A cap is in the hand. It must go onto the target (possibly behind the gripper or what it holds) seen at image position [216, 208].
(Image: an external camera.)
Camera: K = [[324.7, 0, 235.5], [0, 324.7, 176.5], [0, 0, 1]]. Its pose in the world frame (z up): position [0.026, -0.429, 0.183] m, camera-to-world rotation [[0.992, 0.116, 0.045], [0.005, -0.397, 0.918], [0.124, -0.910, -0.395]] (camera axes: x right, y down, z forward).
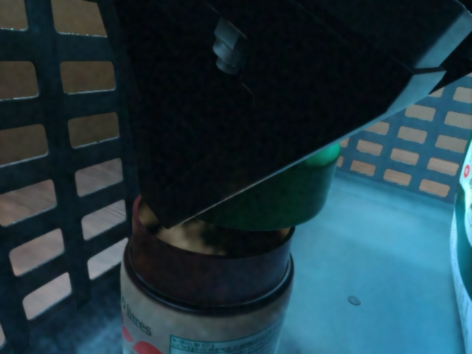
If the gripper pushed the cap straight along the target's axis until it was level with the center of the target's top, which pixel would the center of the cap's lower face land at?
[236, 197]
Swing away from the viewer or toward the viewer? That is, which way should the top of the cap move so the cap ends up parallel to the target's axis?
away
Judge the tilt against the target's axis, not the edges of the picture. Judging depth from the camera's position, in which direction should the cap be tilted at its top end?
Away from the camera's position
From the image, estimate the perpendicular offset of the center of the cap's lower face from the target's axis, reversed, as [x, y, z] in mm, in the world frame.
[-7.4, -10.0, 0.0]
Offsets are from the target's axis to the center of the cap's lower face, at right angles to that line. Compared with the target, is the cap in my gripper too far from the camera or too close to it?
It's too far from the camera.
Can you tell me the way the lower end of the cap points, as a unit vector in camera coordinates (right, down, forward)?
[-0.14, 0.86, 0.48]
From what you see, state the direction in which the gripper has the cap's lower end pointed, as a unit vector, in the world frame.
[-0.02, 0.10, -0.99]
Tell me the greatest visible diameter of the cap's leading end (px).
179
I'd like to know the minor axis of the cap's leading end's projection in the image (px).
88
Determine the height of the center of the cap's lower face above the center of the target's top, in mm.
10.0
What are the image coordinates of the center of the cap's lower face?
[239, 175]
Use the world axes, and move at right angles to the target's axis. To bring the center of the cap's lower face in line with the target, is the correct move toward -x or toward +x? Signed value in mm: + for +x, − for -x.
-7.4
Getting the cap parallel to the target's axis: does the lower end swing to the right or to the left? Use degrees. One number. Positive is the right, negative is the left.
1
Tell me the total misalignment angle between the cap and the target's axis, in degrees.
6
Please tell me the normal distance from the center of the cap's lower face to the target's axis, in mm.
12.5
